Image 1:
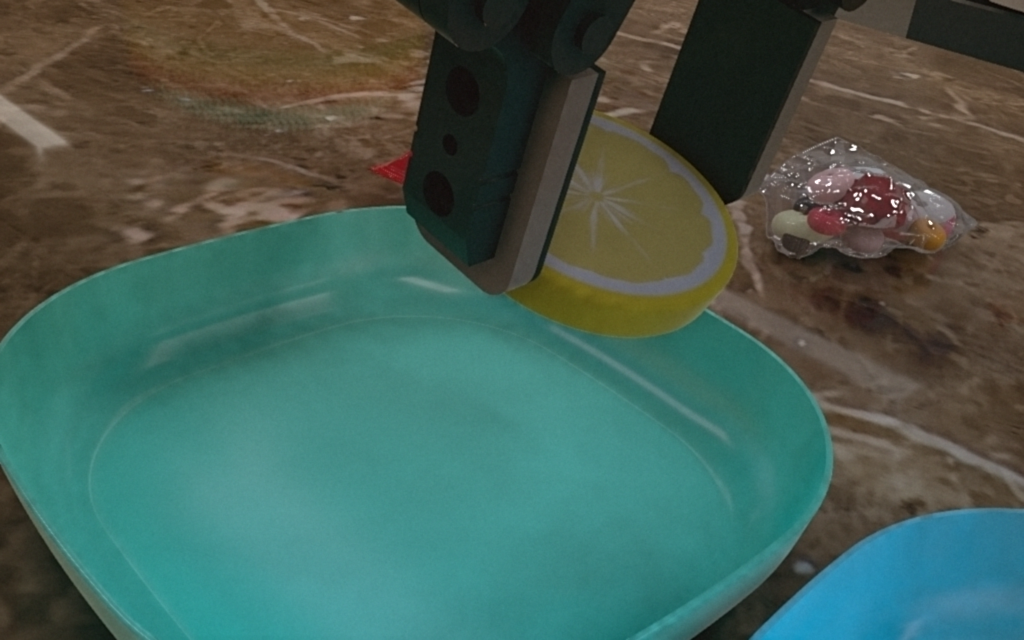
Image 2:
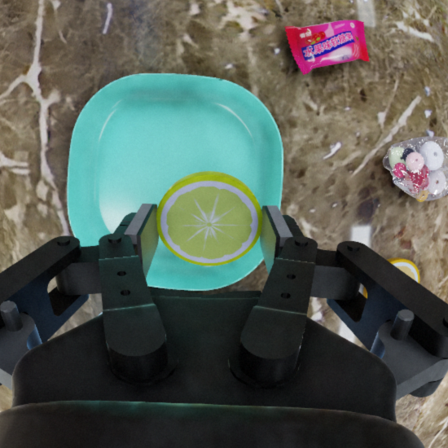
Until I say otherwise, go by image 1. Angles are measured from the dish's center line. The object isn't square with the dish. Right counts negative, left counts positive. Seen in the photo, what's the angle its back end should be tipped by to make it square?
14°
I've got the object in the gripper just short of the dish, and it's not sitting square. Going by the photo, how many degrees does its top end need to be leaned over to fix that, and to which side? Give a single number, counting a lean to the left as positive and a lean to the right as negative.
14°
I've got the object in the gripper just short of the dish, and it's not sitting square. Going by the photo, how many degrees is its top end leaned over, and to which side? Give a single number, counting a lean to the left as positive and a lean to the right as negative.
-14°
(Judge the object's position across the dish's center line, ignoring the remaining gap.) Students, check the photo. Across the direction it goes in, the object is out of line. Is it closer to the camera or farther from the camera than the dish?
Farther
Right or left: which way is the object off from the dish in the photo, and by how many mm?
Right, 25 mm
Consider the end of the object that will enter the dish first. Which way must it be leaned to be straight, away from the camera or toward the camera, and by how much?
Toward the camera, 13°
